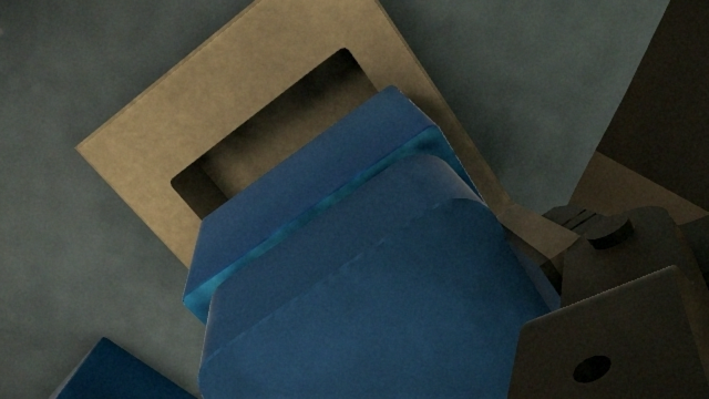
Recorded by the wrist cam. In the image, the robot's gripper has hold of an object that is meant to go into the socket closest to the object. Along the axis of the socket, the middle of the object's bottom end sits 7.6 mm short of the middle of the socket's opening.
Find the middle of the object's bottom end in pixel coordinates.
[360, 238]
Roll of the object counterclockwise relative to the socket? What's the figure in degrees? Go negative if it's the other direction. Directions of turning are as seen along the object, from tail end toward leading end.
-2
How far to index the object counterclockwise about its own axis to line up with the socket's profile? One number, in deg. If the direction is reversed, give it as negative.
+2
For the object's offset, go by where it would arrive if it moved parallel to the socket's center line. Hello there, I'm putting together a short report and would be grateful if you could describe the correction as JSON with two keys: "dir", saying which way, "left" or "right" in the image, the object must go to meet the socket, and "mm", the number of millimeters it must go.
{"dir": "left", "mm": 11.2}
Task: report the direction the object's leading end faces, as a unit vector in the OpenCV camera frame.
[-0.15, -0.40, 0.90]
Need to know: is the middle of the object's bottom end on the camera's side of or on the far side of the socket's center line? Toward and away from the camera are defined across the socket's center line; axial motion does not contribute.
Far side
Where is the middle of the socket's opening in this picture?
[322, 203]
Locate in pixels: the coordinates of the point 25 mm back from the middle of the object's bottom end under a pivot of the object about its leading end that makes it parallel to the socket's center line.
[362, 279]
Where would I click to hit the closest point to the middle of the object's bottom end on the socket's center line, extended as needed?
[321, 212]
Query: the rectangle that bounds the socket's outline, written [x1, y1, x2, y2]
[166, 44, 472, 334]
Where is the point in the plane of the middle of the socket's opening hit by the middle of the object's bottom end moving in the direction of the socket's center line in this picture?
[359, 227]
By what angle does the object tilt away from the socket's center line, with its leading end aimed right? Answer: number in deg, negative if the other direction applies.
-8
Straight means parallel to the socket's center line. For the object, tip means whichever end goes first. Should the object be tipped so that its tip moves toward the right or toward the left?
Its tip should move toward the right.
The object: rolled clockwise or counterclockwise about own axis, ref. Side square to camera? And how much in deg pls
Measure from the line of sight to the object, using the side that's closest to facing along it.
17° counterclockwise
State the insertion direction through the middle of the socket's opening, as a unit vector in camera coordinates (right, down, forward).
[-0.02, -0.33, 0.94]
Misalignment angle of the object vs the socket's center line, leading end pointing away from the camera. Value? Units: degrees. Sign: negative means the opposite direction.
-4
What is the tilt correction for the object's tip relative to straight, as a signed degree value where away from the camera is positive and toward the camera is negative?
+4°
